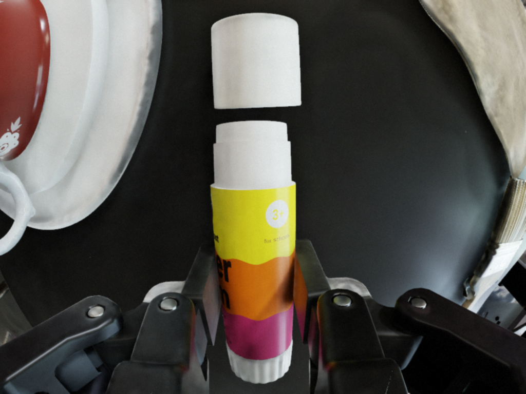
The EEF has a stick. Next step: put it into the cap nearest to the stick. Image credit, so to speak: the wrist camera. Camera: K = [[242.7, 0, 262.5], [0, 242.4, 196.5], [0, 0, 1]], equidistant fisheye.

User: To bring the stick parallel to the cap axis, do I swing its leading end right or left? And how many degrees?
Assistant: Left, 1 degree
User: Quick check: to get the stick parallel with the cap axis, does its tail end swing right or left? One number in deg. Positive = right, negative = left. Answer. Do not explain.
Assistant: 1
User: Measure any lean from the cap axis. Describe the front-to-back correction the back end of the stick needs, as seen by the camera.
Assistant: Leaning away from the camera
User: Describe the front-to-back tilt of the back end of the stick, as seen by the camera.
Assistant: Leaning toward the camera
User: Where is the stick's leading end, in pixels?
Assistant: (251, 123)
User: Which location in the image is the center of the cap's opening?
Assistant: (257, 105)
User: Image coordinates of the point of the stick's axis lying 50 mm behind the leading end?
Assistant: (255, 261)
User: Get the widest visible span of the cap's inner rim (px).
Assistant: 80 px
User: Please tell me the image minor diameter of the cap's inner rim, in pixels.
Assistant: 3 px
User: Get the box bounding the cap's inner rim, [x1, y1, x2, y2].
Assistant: [217, 104, 297, 108]
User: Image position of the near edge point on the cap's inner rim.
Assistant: (258, 107)
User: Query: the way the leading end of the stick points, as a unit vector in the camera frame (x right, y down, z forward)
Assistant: [-0.02, -0.98, -0.19]
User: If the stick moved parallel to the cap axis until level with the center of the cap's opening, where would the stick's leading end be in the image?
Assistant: (250, 106)
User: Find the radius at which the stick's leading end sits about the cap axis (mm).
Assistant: 4.7 mm
